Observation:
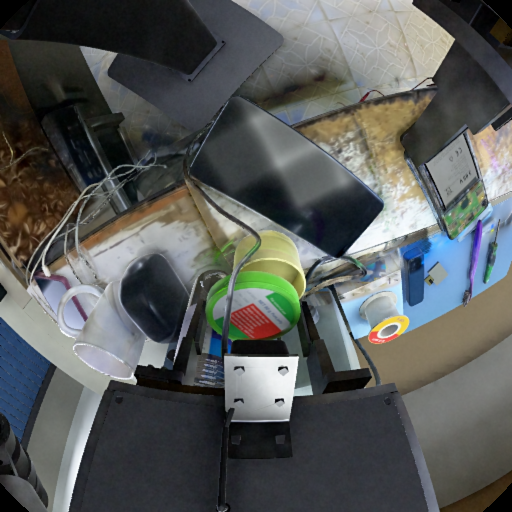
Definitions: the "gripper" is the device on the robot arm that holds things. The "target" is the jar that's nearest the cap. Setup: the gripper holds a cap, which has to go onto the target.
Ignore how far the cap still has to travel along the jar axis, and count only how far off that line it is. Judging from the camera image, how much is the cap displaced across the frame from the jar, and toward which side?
12.9 mm toward the left

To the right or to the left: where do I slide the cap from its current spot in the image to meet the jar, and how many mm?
To the right, 12.9 mm

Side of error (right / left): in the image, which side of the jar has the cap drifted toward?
Left

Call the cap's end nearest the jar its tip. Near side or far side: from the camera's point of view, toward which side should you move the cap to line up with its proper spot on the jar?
Far side

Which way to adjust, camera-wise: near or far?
Far.

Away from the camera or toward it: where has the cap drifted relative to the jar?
Toward it
